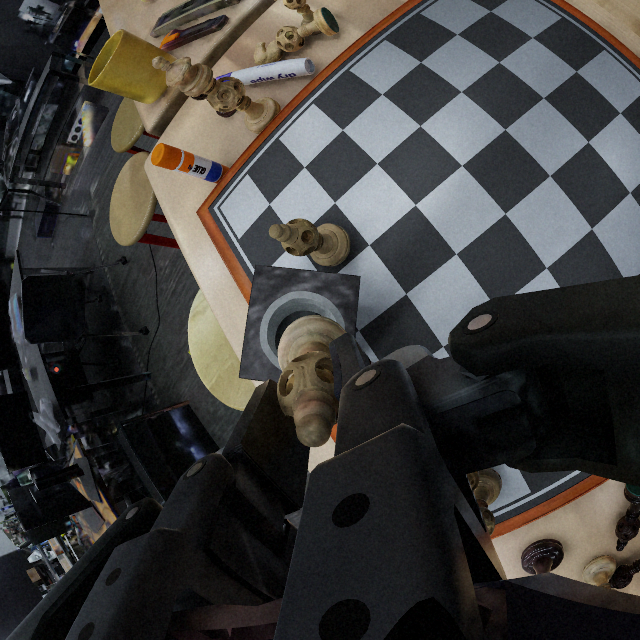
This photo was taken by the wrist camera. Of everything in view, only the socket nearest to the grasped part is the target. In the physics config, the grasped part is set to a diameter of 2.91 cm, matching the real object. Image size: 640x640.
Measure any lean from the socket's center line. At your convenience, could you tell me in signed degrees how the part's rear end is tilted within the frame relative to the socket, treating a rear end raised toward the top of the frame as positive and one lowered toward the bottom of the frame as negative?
-21°
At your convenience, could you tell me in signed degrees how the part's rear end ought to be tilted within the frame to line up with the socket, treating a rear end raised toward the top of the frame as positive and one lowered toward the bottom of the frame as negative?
+21°
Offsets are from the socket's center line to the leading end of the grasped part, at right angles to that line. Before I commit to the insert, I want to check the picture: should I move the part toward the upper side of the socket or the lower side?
Move it toward the upper side in the picture.
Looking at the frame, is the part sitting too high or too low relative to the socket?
Too low
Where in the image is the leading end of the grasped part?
(314, 349)
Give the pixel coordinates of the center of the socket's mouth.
(302, 332)
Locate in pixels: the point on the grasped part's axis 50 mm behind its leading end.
(313, 403)
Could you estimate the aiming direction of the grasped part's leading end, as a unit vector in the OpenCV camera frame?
[-0.01, -0.20, 0.98]
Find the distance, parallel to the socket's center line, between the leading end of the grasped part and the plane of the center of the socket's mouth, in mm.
Hard to tell from nearly end-on: about 14 to 30 mm. A look from the side would help.
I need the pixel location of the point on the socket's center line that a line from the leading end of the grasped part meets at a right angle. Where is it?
(300, 327)
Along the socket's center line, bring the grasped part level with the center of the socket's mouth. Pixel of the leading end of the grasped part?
(314, 351)
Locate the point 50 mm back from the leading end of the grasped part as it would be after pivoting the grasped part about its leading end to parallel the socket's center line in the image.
(313, 334)
